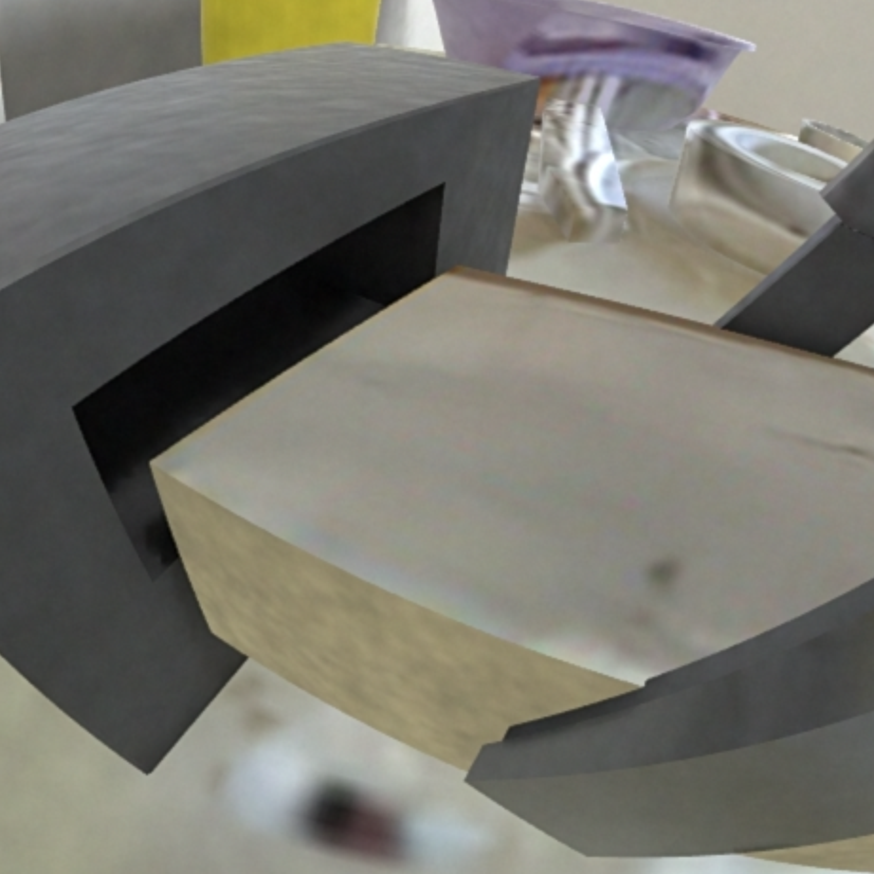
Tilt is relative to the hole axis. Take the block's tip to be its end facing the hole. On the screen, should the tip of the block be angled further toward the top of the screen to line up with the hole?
Yes
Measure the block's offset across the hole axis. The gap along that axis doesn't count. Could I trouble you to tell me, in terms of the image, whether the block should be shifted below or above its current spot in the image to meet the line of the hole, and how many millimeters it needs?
Above, 6.4 mm
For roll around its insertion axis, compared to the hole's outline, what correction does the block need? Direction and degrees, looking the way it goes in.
Counterclockwise 6°
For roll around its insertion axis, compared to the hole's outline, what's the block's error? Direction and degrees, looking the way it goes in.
Clockwise 6°
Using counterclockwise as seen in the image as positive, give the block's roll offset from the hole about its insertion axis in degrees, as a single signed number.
-6
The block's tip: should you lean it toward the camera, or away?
toward
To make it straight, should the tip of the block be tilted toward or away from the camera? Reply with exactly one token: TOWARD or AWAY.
TOWARD
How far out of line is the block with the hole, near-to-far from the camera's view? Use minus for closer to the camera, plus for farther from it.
+10.5 mm
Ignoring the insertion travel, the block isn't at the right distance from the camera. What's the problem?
It's too far from the camera.
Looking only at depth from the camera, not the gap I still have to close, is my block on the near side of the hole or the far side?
It's on the far side.
